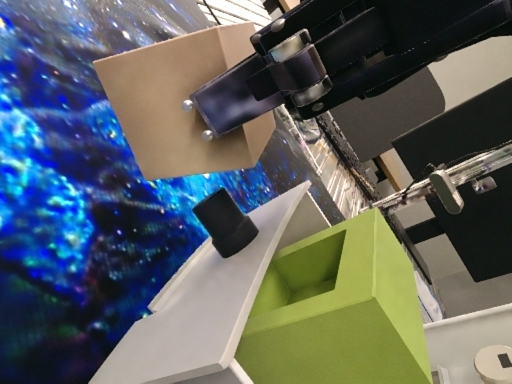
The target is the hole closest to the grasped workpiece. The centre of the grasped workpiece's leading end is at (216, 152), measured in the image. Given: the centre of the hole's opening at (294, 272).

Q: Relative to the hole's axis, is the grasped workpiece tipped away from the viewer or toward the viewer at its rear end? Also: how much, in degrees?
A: toward, 22 deg
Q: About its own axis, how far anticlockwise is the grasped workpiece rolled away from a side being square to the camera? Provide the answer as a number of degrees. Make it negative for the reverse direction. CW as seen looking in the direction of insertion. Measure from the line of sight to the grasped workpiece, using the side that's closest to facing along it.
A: -26
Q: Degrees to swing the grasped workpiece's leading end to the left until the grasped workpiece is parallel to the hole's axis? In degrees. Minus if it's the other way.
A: -16
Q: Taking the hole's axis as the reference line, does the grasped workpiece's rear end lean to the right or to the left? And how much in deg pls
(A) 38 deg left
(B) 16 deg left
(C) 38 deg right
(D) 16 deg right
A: D
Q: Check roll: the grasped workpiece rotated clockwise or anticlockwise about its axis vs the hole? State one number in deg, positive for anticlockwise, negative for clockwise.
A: +3
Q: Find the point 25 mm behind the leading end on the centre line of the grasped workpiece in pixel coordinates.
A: (202, 108)
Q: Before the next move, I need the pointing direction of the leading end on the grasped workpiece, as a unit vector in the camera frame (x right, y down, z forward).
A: [0.23, 0.86, 0.45]
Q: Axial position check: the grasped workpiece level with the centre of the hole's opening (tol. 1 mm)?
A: no
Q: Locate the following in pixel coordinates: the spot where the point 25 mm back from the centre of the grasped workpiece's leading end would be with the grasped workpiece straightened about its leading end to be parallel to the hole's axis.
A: (190, 114)
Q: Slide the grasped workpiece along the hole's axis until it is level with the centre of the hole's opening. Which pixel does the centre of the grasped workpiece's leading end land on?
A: (295, 269)
